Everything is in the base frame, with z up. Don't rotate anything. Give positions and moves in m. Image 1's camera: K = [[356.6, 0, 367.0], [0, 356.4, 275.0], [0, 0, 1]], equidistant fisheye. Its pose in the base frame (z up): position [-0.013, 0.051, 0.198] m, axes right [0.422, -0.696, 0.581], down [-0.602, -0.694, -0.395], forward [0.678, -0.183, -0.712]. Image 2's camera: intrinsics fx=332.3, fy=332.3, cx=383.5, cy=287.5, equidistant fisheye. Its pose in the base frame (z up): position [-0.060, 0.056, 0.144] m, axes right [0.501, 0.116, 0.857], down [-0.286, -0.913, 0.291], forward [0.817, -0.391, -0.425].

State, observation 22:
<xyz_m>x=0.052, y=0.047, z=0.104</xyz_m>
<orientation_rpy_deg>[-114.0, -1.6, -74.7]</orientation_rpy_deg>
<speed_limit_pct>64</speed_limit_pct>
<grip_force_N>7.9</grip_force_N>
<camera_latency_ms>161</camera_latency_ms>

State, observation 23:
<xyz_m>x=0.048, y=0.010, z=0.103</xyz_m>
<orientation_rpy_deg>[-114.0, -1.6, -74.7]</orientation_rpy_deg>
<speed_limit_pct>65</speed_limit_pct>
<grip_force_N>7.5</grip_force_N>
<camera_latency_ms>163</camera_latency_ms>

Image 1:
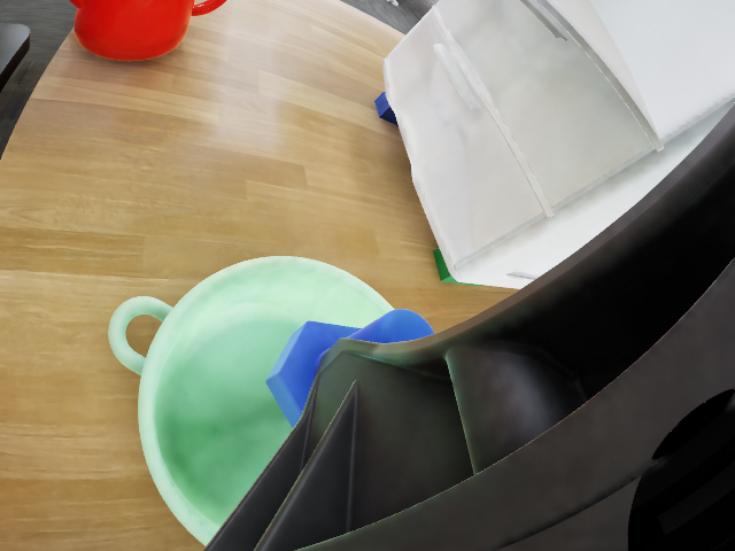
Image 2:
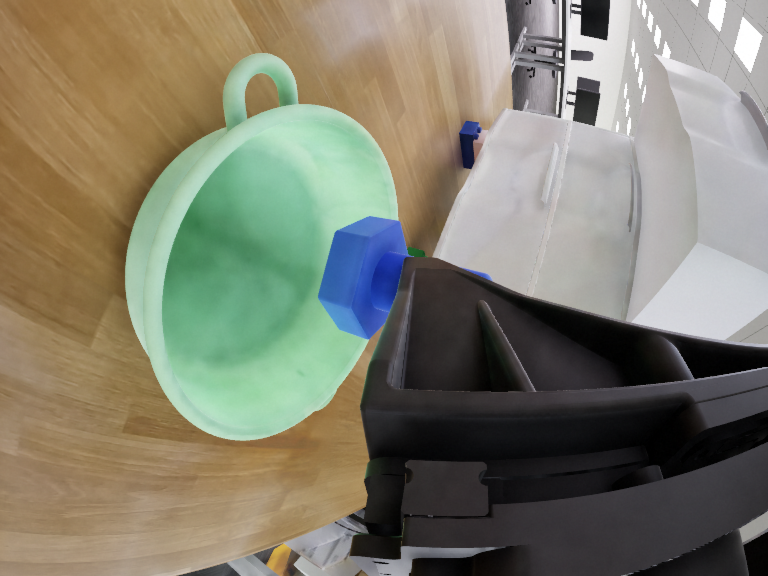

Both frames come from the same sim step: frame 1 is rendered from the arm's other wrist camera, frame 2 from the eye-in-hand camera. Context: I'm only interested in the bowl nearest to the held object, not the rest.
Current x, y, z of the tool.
x=0.048, y=0.010, z=0.103

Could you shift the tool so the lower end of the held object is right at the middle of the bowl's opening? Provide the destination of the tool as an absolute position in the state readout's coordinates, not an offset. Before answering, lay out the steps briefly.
Now at x=0.048, y=0.010, z=0.103
Move by x=-0.003, y=-0.012, z=-0.018
x: 0.048 - 0.003 = 0.045
y: 0.010 - 0.012 = -0.002
z: 0.103 - 0.018 = 0.085
Final answer: x=0.045, y=-0.002, z=0.085

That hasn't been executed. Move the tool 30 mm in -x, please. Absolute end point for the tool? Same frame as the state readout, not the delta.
x=0.018, y=0.010, z=0.103

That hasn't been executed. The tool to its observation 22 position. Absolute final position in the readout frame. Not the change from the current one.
x=0.052, y=0.047, z=0.104
